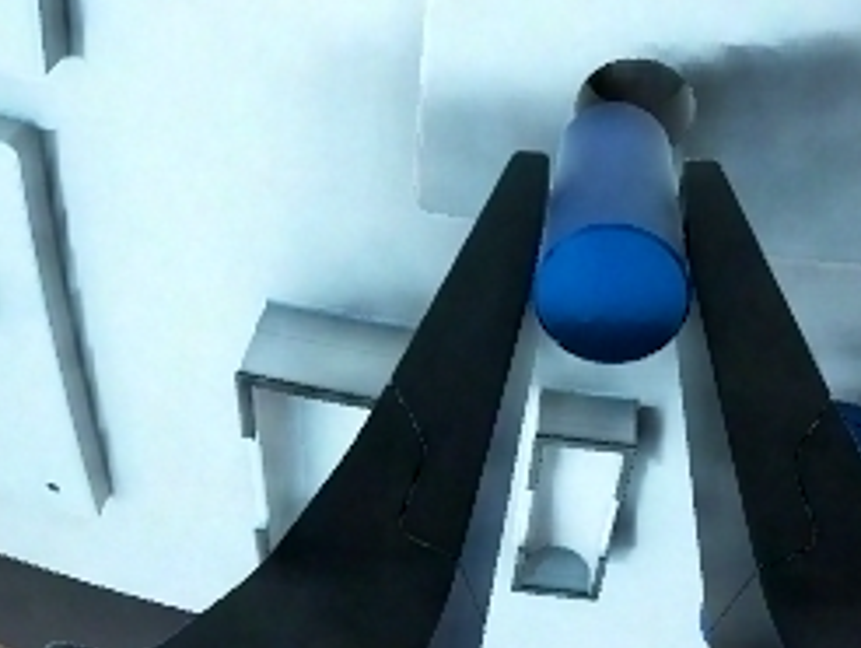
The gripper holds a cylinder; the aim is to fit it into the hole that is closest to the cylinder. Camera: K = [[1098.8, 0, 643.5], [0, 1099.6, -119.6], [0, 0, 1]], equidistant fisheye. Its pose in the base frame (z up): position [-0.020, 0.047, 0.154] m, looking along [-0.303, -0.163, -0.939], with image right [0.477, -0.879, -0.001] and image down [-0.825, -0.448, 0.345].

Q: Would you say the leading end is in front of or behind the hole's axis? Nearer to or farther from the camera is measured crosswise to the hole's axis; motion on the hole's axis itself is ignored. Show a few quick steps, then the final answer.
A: Leading end at (614, 154), hole at (635, 110)
Gap along the axis ≈ 4.1 mm
Pushed straight in, it lands at (615, 138)
Its miss has a component of 28.9 px away from the viewer
Scale that way ≈ 5.83 px/mm
Offset = 28.9 / 5.83 = 5.0 mm
So: Behind
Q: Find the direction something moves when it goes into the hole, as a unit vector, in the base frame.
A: [0.00, 0.00, -1.00]
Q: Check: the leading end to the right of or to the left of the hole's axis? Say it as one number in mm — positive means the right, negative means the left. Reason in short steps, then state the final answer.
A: Leading end at (614, 154), hole at (635, 110)
Gap along the axis ≈ 4.1 mm
Pushed straight in, it lands at (615, 138)
Its miss has a component of 19.1 px to the left
Scale that way ≈ 6.99 px/mm
Offset = 19.1 / 6.99 = 2.7 mm
So: -2.7
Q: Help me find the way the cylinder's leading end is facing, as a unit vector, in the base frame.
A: [-0.27, -0.12, -0.95]
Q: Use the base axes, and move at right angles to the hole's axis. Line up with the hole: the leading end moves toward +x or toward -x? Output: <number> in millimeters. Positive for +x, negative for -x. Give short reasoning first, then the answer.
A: Move to the right ≈ 2.7 mm, along [0.45, -0.89, 0.00]
Move away from the viewer ≈ -5.0 mm, along [-0.89, -0.45, 0.00]
x: 2.7 × 0.45 + -5.0 × -0.89 = 5.7 mm
So: +5.7
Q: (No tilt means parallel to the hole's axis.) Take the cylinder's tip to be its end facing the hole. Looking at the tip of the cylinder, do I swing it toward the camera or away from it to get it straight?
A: Toward
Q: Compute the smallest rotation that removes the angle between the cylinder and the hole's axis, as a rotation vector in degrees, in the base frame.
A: [7, -16, 0]
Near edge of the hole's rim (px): (637, 58)
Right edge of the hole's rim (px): (694, 111)
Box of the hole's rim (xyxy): [576, 59, 694, 158]
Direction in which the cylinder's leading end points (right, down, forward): [-0.02, -0.05, 1.00]
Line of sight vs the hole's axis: 32°
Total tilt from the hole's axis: 17°
